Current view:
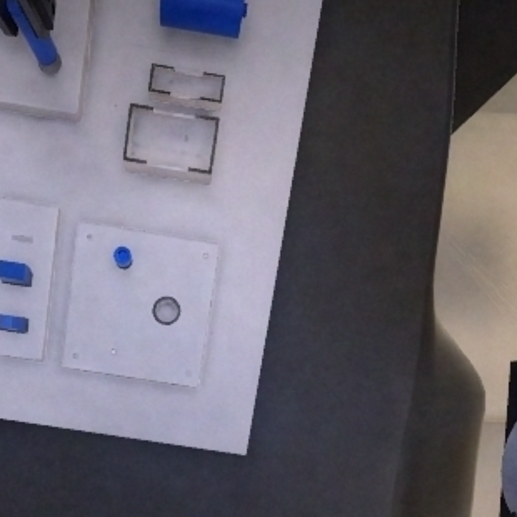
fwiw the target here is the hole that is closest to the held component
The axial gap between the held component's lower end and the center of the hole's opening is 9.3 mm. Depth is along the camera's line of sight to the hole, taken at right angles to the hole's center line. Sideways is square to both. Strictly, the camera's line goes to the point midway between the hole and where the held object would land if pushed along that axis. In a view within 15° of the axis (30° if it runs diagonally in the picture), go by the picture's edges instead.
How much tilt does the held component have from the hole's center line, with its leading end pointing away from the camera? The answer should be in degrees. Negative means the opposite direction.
-5
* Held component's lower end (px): (46, 54)
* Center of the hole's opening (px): (49, 62)
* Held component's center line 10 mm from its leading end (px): (41, 44)
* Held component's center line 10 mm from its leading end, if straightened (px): (43, 45)
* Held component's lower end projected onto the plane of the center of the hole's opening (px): (49, 62)
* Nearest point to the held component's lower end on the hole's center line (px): (46, 54)
